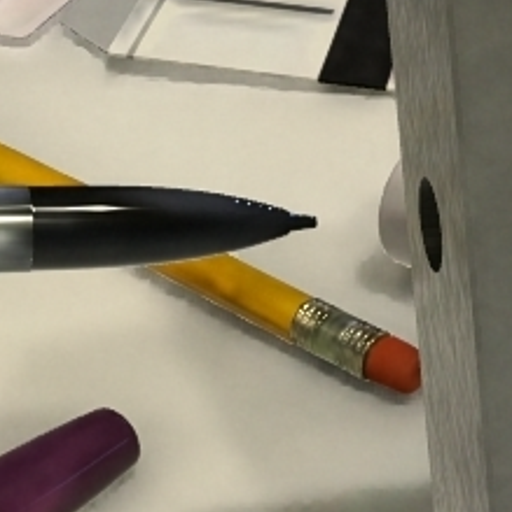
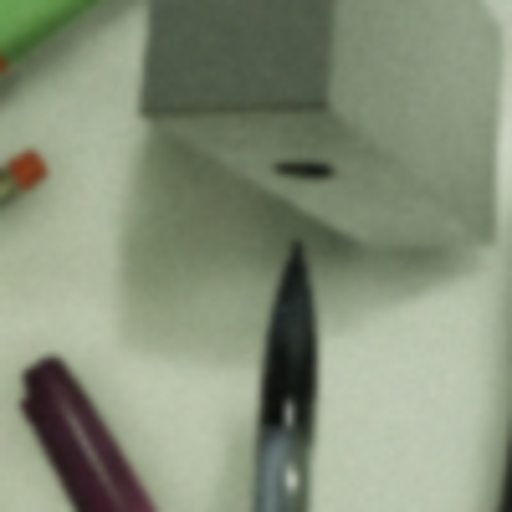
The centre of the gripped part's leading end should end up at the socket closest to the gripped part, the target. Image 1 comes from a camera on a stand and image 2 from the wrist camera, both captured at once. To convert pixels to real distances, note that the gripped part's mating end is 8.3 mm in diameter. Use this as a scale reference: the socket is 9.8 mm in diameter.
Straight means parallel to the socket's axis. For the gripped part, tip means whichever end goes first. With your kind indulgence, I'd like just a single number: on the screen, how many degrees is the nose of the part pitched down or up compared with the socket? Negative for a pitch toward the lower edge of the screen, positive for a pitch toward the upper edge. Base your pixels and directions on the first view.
-6°

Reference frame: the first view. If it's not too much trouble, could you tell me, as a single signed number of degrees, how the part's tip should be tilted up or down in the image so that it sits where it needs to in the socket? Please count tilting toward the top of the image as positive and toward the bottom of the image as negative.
+6°

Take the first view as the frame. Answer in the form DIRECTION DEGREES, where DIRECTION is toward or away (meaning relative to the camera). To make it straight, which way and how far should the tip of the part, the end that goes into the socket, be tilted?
toward 5

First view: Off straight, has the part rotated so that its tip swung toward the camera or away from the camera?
Away from the camera

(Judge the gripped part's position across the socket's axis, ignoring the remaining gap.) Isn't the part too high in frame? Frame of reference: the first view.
Yes

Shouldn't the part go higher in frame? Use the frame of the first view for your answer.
No

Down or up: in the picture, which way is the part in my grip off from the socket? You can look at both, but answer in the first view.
up
